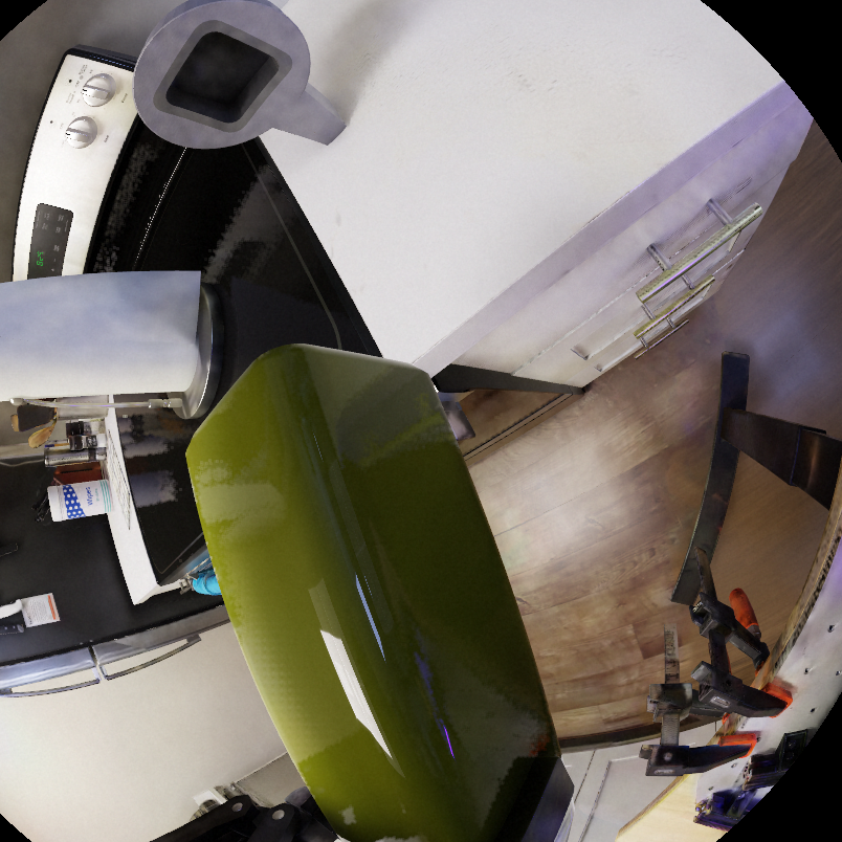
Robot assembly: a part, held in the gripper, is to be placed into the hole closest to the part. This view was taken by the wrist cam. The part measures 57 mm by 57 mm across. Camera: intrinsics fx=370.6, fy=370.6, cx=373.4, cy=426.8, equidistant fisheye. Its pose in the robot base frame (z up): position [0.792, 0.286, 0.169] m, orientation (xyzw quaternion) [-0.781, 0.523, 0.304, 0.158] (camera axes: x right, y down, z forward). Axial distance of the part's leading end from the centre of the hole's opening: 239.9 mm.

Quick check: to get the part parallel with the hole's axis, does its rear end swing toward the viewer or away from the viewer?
away
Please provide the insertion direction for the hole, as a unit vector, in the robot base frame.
[0.70, 0.72, 0.00]
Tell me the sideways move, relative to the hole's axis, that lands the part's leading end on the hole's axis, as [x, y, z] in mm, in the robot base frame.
[-2.0, 2.0, -2.2]
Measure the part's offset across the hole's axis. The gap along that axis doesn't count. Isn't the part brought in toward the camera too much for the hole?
Yes
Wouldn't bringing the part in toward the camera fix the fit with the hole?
No
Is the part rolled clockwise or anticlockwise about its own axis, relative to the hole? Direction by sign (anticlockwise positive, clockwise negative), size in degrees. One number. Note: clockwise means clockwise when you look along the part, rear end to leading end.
-0.7
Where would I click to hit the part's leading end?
(302, 404)
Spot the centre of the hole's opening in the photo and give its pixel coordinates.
(221, 79)
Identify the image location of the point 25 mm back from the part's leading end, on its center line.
(329, 489)
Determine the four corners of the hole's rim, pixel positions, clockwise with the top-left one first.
(208, 27), (285, 63), (234, 126), (160, 101)
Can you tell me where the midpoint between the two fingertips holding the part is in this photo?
(466, 759)
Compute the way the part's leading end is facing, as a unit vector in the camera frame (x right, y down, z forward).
[-0.33, -0.91, 0.26]
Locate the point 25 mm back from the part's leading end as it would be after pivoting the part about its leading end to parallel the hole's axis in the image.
(330, 490)
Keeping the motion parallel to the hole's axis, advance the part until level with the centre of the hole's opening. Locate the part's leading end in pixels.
(221, 75)
